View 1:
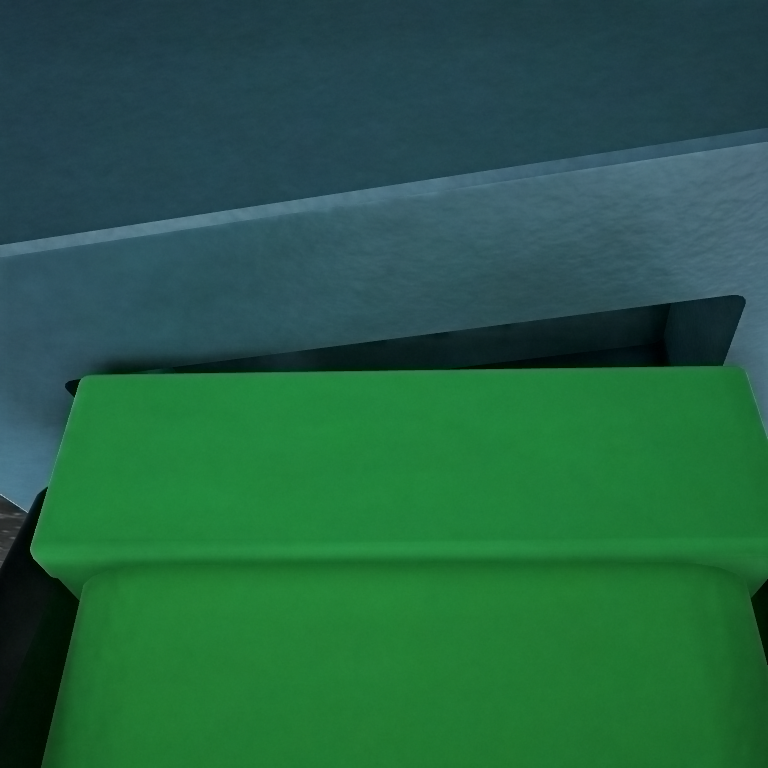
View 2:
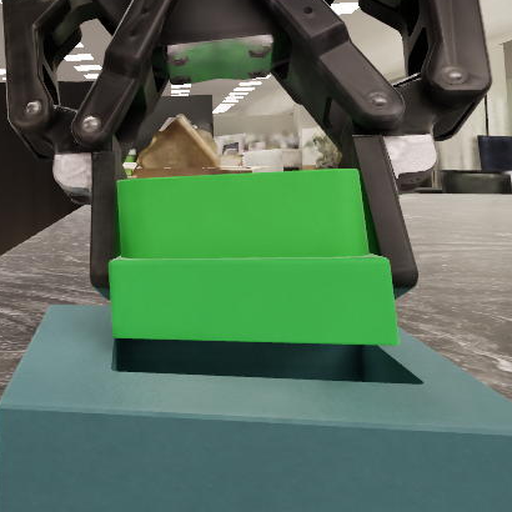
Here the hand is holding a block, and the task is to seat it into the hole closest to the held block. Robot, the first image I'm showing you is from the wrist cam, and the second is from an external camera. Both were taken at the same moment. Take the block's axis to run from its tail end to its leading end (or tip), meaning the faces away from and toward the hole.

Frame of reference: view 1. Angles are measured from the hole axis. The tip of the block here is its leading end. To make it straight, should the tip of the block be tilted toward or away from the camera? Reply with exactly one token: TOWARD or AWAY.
TOWARD
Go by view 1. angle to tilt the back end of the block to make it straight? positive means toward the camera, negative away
-5°
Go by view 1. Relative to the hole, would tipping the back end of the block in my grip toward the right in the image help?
Yes
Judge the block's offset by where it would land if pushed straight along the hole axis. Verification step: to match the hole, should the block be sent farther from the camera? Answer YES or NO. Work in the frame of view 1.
YES
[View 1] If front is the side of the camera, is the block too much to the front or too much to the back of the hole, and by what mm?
Too much to the front, 2 mm.
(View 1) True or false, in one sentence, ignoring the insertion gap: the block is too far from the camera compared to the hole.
False, it is not too far from the camera.
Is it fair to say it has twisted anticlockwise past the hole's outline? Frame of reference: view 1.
No
